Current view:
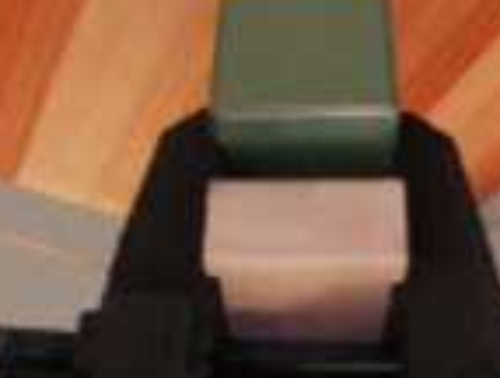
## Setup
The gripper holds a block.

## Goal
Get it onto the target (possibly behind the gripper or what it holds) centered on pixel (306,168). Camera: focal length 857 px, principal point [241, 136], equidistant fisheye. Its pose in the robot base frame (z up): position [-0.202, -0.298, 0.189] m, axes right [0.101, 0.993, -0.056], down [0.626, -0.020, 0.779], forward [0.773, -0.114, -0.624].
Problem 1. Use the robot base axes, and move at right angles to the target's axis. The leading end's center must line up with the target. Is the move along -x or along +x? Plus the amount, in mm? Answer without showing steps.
-x, 4.7 mm
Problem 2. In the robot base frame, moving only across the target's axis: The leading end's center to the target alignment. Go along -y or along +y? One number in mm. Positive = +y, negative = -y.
-0.1
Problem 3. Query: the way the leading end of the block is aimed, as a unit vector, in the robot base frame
[-0.02, 0.01, -1.00]
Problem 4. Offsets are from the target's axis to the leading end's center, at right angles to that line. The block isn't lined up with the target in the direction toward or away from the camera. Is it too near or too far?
Too far
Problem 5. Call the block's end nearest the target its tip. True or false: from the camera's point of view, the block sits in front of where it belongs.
False
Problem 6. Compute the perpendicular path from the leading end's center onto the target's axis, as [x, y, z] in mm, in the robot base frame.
[-4.7, -0.1, 0.0]
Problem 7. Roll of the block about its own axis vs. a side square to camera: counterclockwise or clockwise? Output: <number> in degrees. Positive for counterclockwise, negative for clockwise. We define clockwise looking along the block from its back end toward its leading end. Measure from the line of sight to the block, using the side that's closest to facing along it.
1.7
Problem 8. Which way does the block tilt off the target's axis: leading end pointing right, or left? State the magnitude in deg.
Right, 0.3 deg
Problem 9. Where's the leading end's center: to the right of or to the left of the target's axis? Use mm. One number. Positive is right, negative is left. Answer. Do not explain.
0.3
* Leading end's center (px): [308, 227]
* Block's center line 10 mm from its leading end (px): [306, 280]
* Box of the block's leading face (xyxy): [207, 176, 404, 269]
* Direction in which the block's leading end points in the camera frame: [0.06, -0.79, 0.60]
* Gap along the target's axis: 8.5 mm
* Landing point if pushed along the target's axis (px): [308, 185]
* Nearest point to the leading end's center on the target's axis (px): [306, 211]
